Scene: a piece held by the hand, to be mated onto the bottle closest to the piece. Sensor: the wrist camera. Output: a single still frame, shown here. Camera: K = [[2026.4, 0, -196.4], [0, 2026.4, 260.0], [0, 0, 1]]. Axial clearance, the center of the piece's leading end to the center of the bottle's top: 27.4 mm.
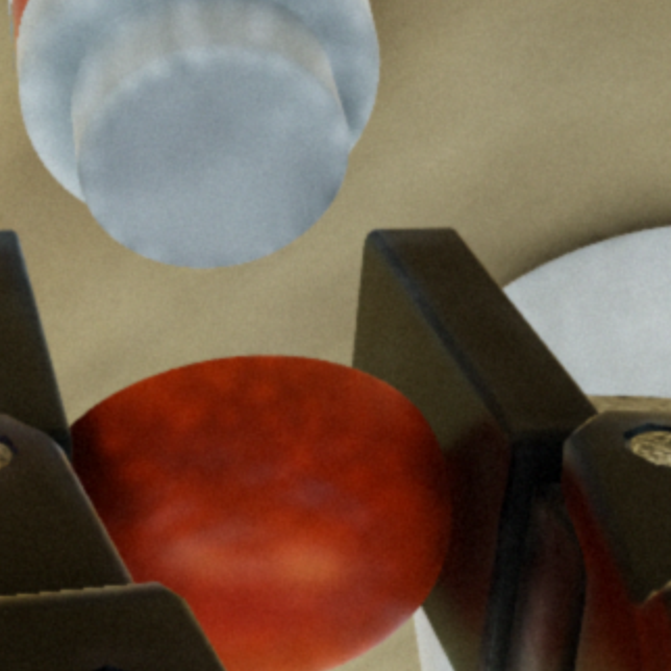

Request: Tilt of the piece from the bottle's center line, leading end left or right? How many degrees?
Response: 1 degree left
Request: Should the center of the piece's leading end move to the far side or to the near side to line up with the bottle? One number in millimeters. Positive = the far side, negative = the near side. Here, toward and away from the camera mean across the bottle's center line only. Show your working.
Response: Leading end at (233, 486), bottle at (213, 165)
Gap along the axis ≈ 27.4 mm
Pushed straight on, it lands at (195, 264)
Its miss has a component of 94.0 px to the far side
Scale that way ≈ 9.73 px/mm
Offset = 94.0 / 9.73 = 9.7 mm
So: -9.7
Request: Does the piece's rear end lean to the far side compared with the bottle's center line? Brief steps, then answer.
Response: Leading end at (233, 486)
10 mm back along its center line: (255, 597)
If it were straight, that would be at (249, 584)
The difference has a component of 15.5 px to the far side
At about 10.02 px/mm, that's 15.5 / 10.02 = 1.5 mm
Its rear end leans asin(1.5 / 10) = 9° that way, so its leading end points to the near side
So: Yes
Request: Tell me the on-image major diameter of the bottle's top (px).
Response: 276
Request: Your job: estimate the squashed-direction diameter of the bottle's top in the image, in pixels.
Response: 221
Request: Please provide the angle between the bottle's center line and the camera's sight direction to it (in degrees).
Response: 35
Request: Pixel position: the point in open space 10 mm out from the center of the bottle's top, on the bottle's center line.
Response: (227, 237)
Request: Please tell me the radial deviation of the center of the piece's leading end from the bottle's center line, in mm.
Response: 10.1
